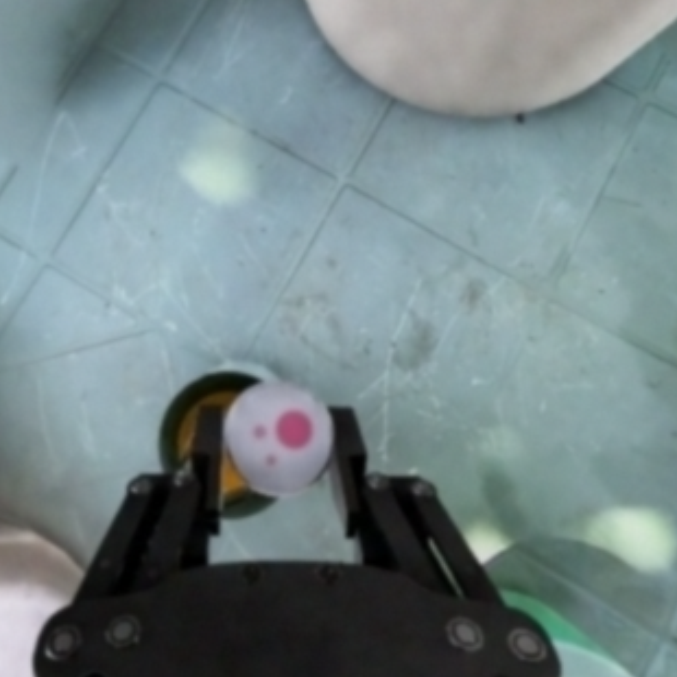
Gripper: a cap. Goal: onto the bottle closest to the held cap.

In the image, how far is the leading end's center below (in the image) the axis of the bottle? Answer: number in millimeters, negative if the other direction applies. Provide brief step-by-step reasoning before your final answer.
Leading end at (275, 433), bottle at (219, 469)
Gap along the axis ≈ 6.2 mm
Pushed straight on, it lands at (275, 430)
Its miss has a component of 39.8 px up in the image
Scale that way ≈ 3.54 px/mm
Offset = 39.8 / 3.54 = 11.2 mm
Answer: -11.2
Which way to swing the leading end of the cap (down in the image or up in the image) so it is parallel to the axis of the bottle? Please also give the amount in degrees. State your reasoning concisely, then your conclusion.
Leading end at (275, 433)
10 mm back along its center line: (277, 435)
If it were straight, that would be at (275, 440)
The difference has a component of 4.3 px up in the image
At about 3.85 px/mm, that's 4.3 / 3.85 = 1.1 mm
Its back end leans asin(1.1 / 10) = 6° that way, so its leading end points down in the image
Answer: up, 6 degrees
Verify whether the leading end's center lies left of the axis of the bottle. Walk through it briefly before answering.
Leading end at (275, 433), bottle at (219, 469)
Gap along the axis ≈ 6.2 mm
Pushed straight on, it lands at (275, 430)
Its miss has a component of 55.8 px right
Scale that way ≈ 3.39 px/mm
Offset = 55.8 / 3.39 = 16.5 mm
Answer: no
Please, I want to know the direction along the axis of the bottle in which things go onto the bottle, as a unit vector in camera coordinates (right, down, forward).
[0.06, 0.16, 0.99]
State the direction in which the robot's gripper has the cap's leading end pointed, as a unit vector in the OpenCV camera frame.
[-0.01, 0.27, 0.96]
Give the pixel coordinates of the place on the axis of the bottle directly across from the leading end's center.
(217, 474)
